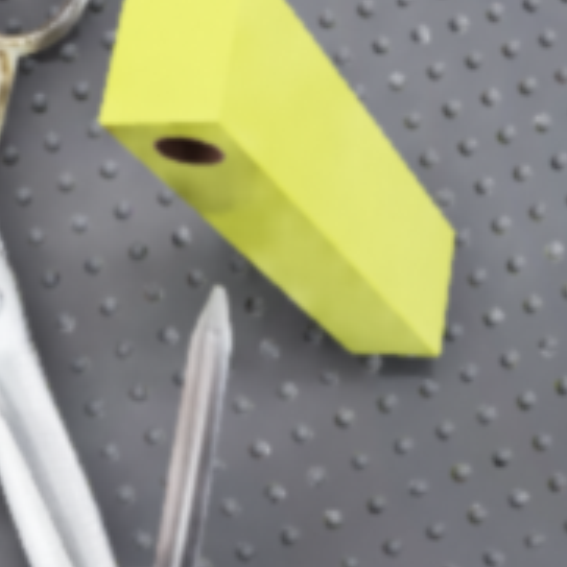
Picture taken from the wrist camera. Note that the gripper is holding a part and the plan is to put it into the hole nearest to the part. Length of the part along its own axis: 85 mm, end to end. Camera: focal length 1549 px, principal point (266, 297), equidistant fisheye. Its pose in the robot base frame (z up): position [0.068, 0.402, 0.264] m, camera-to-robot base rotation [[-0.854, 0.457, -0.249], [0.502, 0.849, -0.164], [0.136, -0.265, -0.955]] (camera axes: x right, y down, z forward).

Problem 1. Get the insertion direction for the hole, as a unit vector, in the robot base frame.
[-0.63, -0.77, 0.00]

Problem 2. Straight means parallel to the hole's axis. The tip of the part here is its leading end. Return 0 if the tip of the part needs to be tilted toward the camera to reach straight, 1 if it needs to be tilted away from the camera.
0

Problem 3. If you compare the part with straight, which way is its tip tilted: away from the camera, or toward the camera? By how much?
Away from the camera, 8.5 degrees

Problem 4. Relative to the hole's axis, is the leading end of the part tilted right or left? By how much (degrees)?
left, 0.5°

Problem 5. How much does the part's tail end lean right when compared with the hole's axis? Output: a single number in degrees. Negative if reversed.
+0.5

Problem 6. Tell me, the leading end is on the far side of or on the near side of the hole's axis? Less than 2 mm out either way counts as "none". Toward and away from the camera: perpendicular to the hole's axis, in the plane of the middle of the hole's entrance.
none

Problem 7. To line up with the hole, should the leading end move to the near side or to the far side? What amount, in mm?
near side, 0.2 mm

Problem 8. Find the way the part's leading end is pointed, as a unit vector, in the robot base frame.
[-0.62, -0.77, -0.15]

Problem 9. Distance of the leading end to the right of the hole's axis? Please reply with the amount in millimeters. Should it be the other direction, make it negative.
+6.6

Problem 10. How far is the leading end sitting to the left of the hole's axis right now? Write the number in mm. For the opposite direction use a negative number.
-6.6

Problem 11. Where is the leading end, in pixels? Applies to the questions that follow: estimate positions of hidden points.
(219, 288)

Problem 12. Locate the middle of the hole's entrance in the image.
(189, 151)

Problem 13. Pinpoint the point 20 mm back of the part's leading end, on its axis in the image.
(195, 442)

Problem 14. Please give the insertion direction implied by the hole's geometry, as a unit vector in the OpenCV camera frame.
[0.15, -0.95, 0.28]

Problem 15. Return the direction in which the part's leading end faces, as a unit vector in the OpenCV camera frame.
[0.13, -0.90, 0.42]

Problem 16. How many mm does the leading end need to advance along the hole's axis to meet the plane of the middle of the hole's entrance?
16.8 mm

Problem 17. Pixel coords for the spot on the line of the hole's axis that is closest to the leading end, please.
(165, 278)

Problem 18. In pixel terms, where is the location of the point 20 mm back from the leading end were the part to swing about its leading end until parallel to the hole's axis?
(192, 448)

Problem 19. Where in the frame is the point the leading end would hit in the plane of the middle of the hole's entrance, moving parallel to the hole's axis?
(241, 161)
